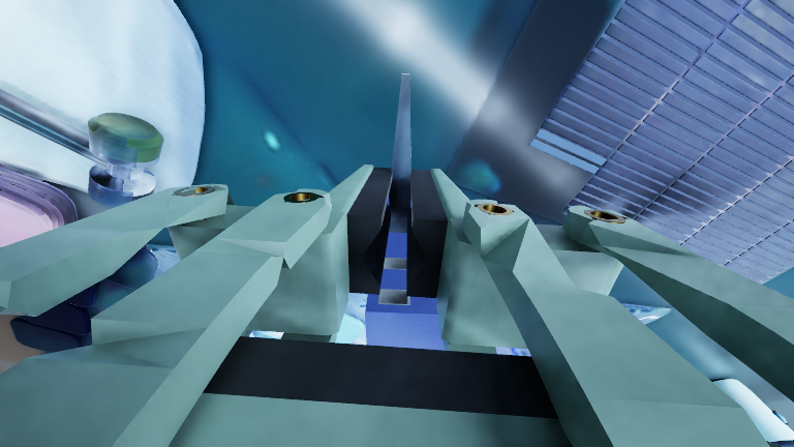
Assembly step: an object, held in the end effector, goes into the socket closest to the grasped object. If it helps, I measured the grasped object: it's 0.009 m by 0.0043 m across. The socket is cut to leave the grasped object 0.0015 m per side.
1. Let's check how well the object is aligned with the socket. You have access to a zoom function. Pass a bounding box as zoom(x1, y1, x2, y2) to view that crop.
zoom(340, 150, 490, 300)
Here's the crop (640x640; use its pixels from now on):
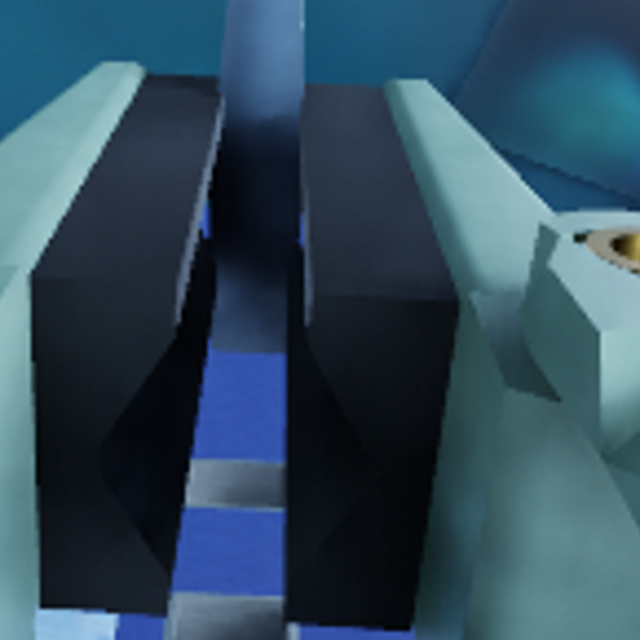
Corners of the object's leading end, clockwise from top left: (212, 327), (288, 331), (287, 355), (210, 350)
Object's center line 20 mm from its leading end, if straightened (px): (258, 172)
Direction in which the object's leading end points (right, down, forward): [-0.03, 0.78, 0.63]
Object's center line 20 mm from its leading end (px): (257, 181)
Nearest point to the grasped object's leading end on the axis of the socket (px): (243, 329)

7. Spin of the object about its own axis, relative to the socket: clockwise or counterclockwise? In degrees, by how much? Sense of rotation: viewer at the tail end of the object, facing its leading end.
2° clockwise
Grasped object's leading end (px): (249, 341)
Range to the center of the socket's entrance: 12.9 cm

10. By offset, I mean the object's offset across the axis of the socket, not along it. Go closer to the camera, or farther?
Farther.

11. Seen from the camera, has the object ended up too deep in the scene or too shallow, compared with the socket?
Too shallow

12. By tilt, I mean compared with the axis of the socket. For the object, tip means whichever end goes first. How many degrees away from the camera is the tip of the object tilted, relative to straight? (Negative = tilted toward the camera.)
5°
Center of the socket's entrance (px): (235, 484)
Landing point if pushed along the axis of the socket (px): (241, 496)
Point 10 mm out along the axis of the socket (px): (239, 420)
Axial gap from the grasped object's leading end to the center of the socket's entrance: 22.8 mm
